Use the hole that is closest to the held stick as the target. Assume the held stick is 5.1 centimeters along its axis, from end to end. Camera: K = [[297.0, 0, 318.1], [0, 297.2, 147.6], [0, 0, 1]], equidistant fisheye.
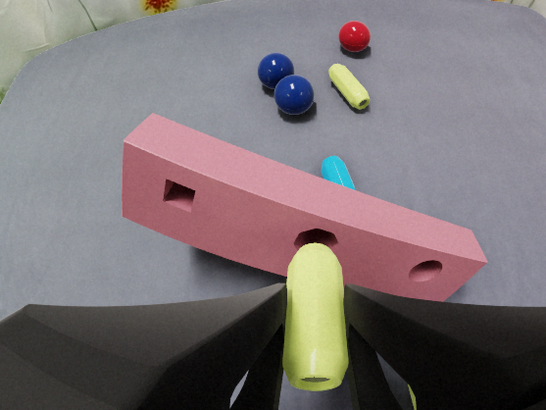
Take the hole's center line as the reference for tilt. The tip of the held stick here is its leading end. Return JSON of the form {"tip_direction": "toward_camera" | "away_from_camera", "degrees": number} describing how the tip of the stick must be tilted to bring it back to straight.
{"tip_direction": "toward_camera", "degrees": 6}
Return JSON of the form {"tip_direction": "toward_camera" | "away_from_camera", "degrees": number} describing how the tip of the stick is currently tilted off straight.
{"tip_direction": "away_from_camera", "degrees": 6}
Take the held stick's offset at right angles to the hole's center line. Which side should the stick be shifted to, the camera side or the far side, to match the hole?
The far side, 11.0 mm.
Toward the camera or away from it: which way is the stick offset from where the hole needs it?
Toward
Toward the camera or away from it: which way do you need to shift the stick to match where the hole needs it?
Away
